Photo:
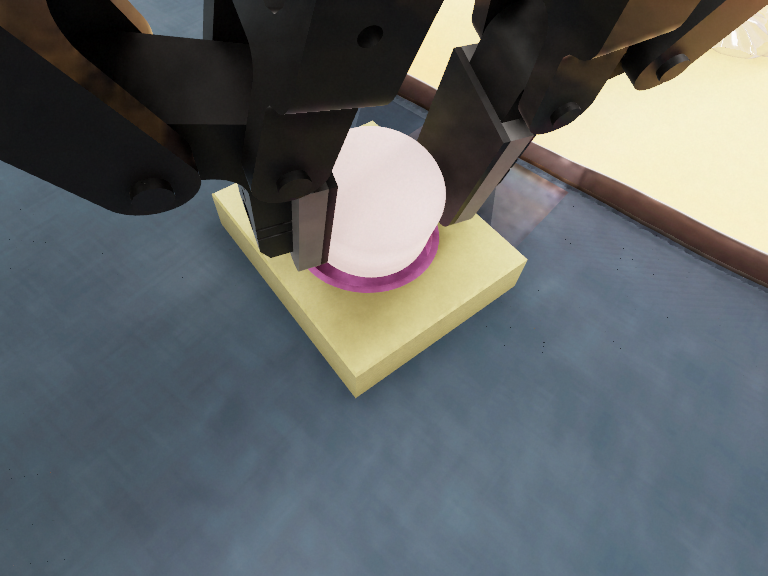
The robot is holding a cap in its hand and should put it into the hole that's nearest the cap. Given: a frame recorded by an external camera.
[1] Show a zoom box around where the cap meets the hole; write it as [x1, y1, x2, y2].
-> [260, 110, 480, 330]
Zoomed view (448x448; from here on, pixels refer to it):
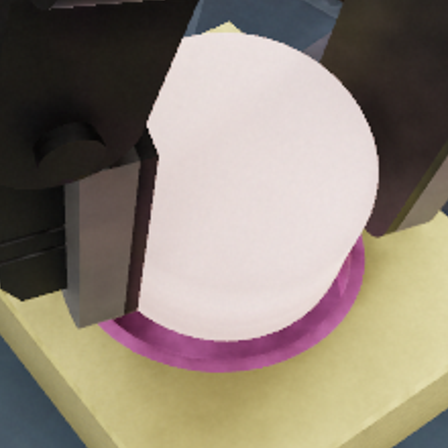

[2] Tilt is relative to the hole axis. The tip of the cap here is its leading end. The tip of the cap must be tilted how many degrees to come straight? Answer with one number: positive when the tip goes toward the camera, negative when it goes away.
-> +14°

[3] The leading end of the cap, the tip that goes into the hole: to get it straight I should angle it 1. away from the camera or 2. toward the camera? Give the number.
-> 2

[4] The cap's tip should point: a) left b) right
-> b

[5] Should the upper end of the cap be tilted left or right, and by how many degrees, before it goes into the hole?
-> Left, 7 degrees

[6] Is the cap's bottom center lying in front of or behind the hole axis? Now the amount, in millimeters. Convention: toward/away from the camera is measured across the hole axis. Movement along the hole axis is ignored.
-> 0 mm
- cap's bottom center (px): (219, 220)
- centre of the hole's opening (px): (217, 247)
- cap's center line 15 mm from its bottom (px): (238, 159)
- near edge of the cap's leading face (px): (210, 340)
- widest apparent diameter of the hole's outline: 269 px
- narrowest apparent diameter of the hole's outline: 208 px
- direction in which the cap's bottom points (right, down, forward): [-0.17, 0.32, 0.93]
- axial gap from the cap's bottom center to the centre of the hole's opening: 5 mm
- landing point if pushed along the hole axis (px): (218, 245)
